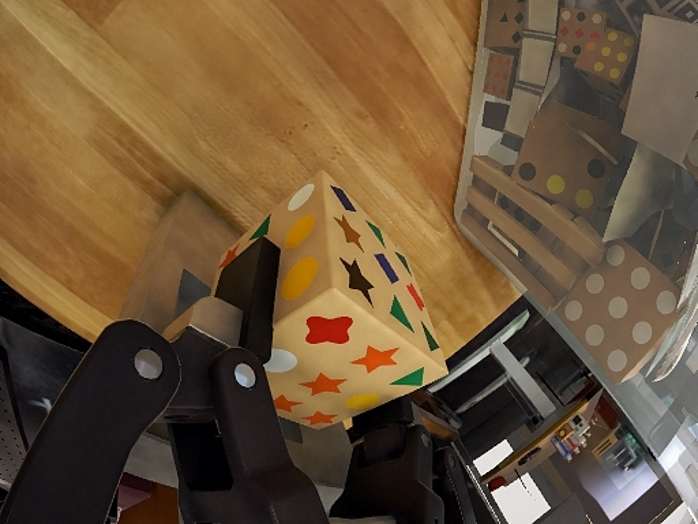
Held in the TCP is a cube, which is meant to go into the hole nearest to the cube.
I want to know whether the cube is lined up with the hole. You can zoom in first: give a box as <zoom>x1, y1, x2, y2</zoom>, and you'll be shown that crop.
<zoom>80, 144, 460, 524</zoom>
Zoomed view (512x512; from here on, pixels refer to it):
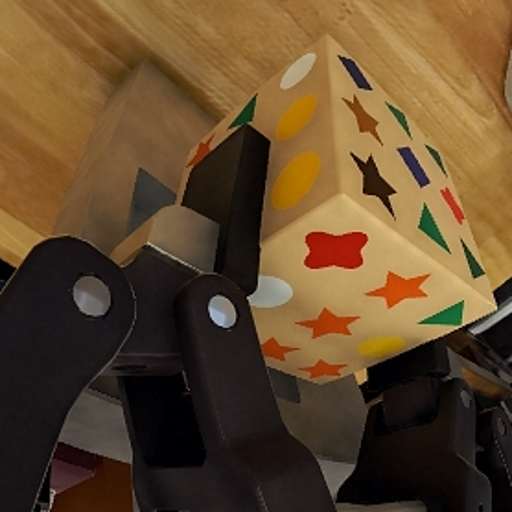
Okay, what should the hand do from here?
Tilt the cube's back end 4.2 degrees up in the image and 13.6 degrees away from the camera, pivoting on its leading end. Move the cube 3 mm up in the image and 4 mm towards the camera. Then push it straight in.
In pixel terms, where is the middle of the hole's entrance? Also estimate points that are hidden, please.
(212, 285)
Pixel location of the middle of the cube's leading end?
(248, 270)
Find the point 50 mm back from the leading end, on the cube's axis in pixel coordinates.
(388, 183)
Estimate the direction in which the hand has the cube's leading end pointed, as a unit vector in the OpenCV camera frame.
[-0.78, 0.53, 0.34]
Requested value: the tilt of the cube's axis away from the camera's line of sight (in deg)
49.5 degrees
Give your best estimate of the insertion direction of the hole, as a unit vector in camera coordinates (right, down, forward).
[-0.78, 0.62, 0.11]
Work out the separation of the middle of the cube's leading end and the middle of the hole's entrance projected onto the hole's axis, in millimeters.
10 mm
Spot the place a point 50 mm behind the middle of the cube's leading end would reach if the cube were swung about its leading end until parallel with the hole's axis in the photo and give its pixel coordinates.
(386, 164)
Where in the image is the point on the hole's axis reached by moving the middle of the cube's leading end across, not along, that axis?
(237, 266)
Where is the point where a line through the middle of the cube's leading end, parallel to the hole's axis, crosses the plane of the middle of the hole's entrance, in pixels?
(224, 288)
